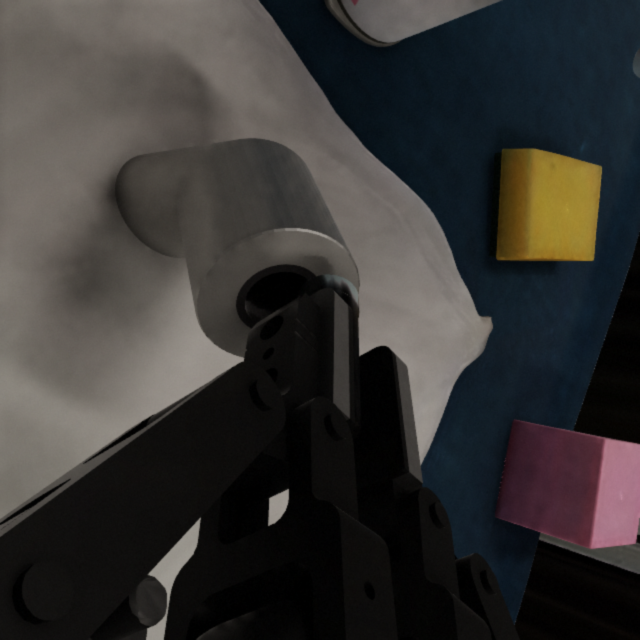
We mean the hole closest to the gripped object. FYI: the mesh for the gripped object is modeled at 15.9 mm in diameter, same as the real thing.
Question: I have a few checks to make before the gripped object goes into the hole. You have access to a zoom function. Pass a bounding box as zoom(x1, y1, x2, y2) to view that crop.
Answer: zoom(180, 120, 420, 360)
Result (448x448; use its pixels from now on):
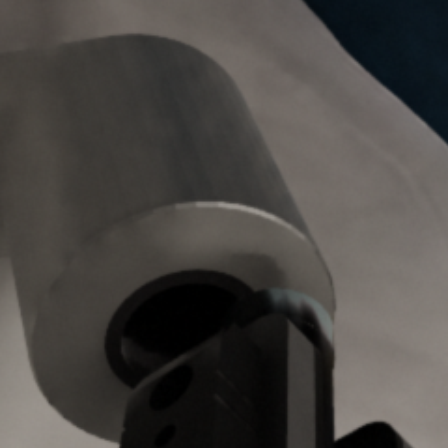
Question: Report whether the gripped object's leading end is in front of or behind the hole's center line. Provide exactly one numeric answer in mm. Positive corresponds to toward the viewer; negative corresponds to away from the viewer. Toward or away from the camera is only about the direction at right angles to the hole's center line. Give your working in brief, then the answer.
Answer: Leading end at [276, 332], hole at [186, 336]
Gap along the axis ≈ 8.4 mm
Pushed straight in, it lands at [261, 296]
Its miss has a component of 11.2 px toward the viewer
Scale that way ≈ 5.21 px/mm
Offset = 11.2 / 5.21 = 2.1 mm
Answer: 2.1
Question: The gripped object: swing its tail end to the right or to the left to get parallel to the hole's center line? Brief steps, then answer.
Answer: Leading end at [276, 332]
10 mm back along its center line: [276, 379]
If it were straight, that would be at [296, 379]
The difference has a component of 19.1 px to the left
At about 7.45 px/mm, that's 19.1 / 7.45 = 2.6 mm
Its tail end leans asin(2.6 / 10) = 15° that way, so its leading end points to the right
Answer: Right
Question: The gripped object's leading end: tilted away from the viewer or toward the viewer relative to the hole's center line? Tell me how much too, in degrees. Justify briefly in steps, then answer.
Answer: Leading end at [276, 332]
10 mm back along its center line: [276, 379]
If it were straight, that would be at [296, 379]
The difference has a component of 4.7 px toward the viewer
At about 5.32 px/mm, that's 4.7 / 5.32 = 0.9 mm
Its tail end leans asin(0.9 / 10) = 5° that way, so its leading end points away from the viewer
Answer: 5° away
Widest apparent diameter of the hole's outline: 132 px
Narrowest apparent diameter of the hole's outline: 99 px
